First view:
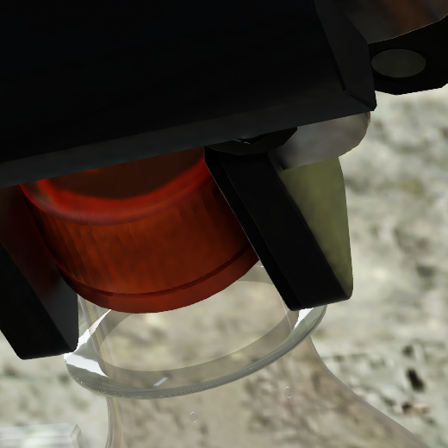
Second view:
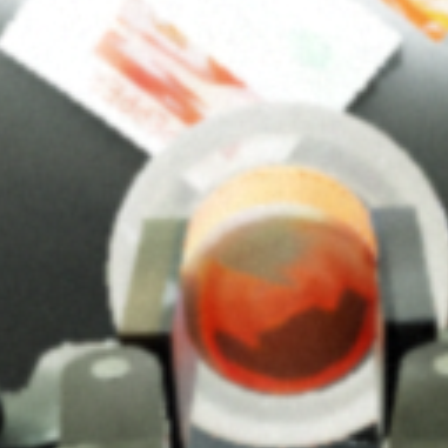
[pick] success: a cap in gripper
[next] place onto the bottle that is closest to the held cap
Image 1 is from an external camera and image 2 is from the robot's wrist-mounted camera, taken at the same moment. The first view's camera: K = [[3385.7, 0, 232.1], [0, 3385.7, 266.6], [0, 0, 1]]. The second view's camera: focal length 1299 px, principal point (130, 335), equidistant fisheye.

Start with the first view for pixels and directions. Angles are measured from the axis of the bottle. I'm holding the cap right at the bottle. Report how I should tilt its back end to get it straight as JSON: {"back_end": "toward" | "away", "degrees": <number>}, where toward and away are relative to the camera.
{"back_end": "away", "degrees": 22.2}

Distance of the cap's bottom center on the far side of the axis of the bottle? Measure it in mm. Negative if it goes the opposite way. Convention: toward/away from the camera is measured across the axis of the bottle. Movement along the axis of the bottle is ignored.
0

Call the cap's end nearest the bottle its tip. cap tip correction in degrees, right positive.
-5.6

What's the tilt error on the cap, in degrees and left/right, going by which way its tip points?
5.6° right
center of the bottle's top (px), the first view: (192, 316)
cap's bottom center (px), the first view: (168, 215)
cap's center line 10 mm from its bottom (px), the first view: (143, 162)
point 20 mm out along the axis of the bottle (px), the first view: (149, 171)
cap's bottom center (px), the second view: (281, 260)
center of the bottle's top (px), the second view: (279, 266)
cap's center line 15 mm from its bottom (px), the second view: (282, 299)
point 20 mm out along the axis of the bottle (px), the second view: (277, 263)
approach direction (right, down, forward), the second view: [0.13, -0.03, 0.99]
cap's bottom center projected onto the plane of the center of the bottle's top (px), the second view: (282, 262)
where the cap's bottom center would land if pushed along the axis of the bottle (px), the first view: (198, 313)

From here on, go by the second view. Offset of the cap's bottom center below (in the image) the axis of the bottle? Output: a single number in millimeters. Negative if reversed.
-1

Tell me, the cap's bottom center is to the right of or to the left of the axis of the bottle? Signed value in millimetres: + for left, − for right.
-1

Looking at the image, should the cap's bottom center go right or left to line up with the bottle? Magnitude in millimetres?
left, 1 mm
